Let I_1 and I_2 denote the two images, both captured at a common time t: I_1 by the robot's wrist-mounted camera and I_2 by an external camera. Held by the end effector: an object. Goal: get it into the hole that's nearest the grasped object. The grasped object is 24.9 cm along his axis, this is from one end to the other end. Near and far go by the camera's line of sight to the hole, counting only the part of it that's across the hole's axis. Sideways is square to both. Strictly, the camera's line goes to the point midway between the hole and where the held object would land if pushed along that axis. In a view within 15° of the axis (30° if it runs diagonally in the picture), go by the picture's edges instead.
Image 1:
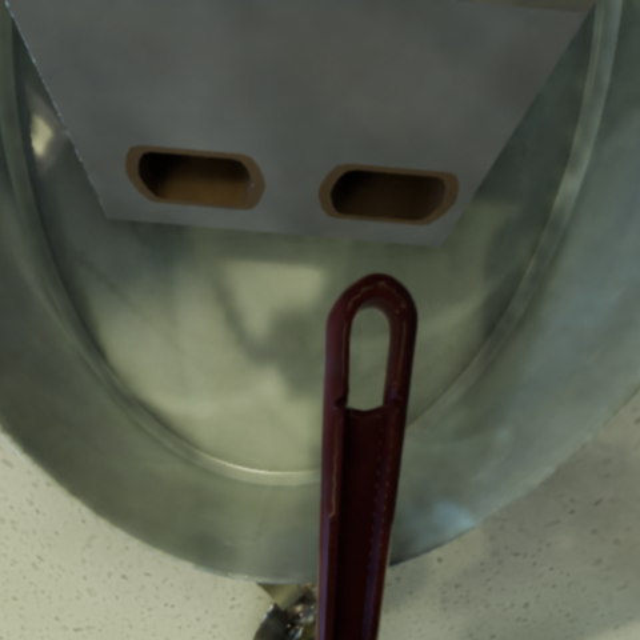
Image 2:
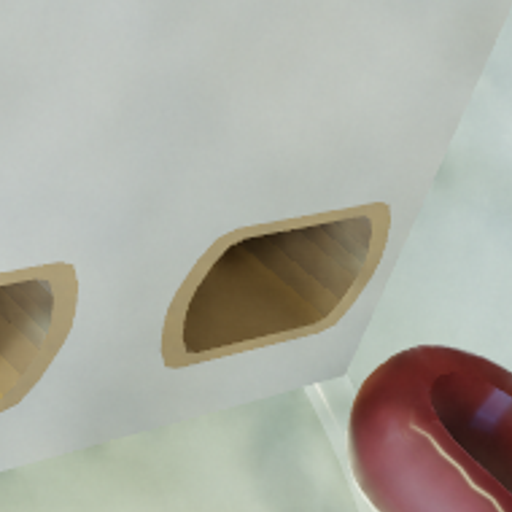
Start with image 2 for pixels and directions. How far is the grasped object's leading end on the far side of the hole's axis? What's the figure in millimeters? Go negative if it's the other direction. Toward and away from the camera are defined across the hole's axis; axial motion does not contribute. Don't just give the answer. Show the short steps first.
Image 2: leading end at (377, 370), hole at (280, 283)
Image 1: leading end at (375, 274), hole at (386, 196)
Let g be the gap along the axis, d the offset away from image 2's camera, and s the offset downward in image 2
s ≈ 0.3 mm
In image 2 it looks 10.8 mm out along the axis: 0.88 g + 0.48 d = 10.8
In image 1 it looks -0.4 mm across the axis (right is positive): 0.73 d - 0.68 s = -0.4
Solving: g = 12.4 mm, d = -0.3 mm
So: -0.3
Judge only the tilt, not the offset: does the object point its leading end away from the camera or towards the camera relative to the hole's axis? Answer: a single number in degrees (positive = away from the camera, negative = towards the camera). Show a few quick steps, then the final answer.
If it were straight, the object would be seen about 65° from end-on
It's seen about 74° from end-on
Its back end leans 74 - 65 = 9° away from the camera, so its leading end points towards the camera
So: -9
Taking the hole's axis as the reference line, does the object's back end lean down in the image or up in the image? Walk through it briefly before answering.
Leading end at (377, 370)
10 mm back along its center line: (462, 455)
If it were straight, that would be at (463, 444)
The difference has a component of 9.0 px down in the image
At about 12.56 px/mm, that's 9.0 / 12.56 = 0.7 mm
Its back end leans asin(0.7 / 10) = 4° that way, so its leading end points up in the image
So: down
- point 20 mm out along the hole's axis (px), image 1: (371, 318)
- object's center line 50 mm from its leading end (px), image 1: (355, 524)
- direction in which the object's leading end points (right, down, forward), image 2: [-0.68, -0.60, 0.42]
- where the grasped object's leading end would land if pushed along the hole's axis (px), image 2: (276, 284)
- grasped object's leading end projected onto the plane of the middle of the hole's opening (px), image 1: (384, 197)
